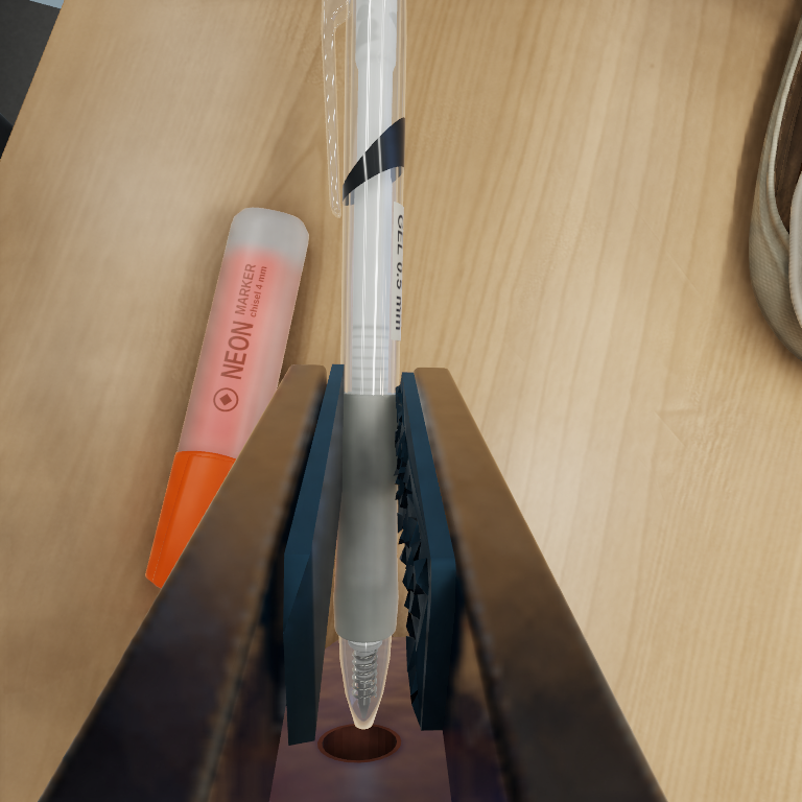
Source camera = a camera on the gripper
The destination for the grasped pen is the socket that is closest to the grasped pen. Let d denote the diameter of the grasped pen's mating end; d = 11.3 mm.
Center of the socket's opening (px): (359, 741)
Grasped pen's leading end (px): (363, 723)
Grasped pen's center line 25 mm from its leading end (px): (365, 587)
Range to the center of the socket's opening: 11.4 cm
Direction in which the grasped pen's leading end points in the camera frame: [-0.02, 1.00, 0.07]
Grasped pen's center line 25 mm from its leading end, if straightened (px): (365, 578)
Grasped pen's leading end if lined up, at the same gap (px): (359, 728)
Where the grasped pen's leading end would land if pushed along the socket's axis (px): (363, 736)
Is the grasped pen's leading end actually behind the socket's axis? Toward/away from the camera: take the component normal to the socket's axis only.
Yes
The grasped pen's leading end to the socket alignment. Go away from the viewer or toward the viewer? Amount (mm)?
2.1 mm toward
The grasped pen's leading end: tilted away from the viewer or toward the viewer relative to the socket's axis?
Away
